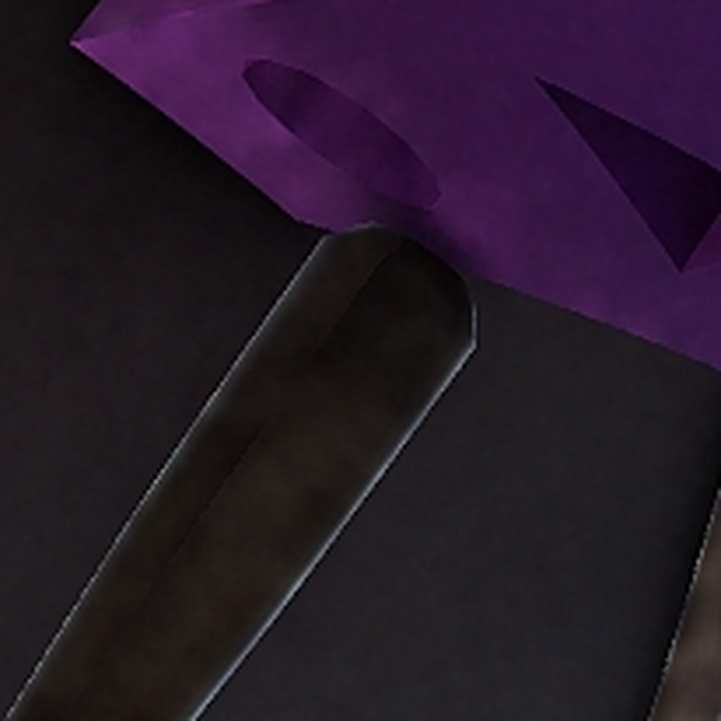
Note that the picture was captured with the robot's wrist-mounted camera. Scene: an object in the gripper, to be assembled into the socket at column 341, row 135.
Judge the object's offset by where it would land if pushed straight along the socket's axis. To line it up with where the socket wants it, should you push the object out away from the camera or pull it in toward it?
Pull in

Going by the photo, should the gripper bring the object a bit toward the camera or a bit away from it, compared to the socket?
A bit toward the camera, 19 mm.

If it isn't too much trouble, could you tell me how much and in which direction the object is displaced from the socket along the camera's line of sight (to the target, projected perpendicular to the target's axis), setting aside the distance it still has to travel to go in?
19 mm away from the camera

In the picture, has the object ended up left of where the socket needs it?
No

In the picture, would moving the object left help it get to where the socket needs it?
Yes
